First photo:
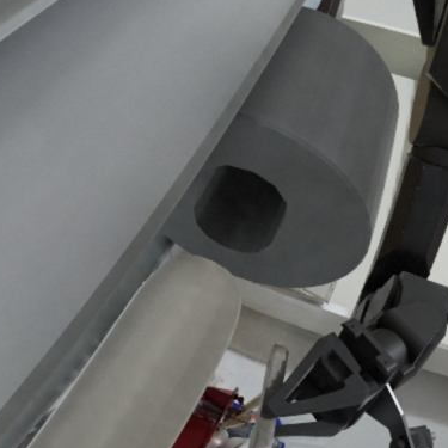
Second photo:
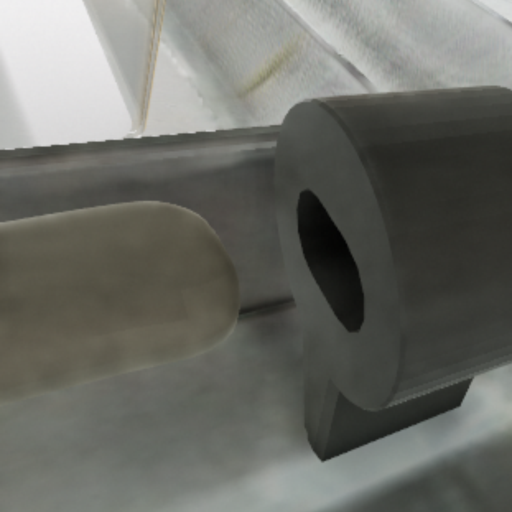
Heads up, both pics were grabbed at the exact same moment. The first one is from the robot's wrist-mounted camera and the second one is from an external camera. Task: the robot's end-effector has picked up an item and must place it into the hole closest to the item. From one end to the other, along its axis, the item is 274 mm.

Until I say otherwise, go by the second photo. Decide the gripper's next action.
Tilt the item's back end 2 degrees up in the image, pivoting on its leading end. Move the item 2 mm down in the image and 1 mm towards the camera. Then slide it straight in.
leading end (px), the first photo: (208, 275)
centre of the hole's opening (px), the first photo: (236, 214)
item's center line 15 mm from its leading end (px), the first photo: (163, 354)
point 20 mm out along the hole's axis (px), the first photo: (187, 305)
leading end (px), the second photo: (226, 264)
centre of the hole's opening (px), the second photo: (328, 260)
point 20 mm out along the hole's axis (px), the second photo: (193, 288)
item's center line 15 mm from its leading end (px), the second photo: (111, 291)
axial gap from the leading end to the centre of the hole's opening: 15 mm
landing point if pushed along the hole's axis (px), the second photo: (322, 245)
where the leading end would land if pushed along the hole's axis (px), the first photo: (243, 208)
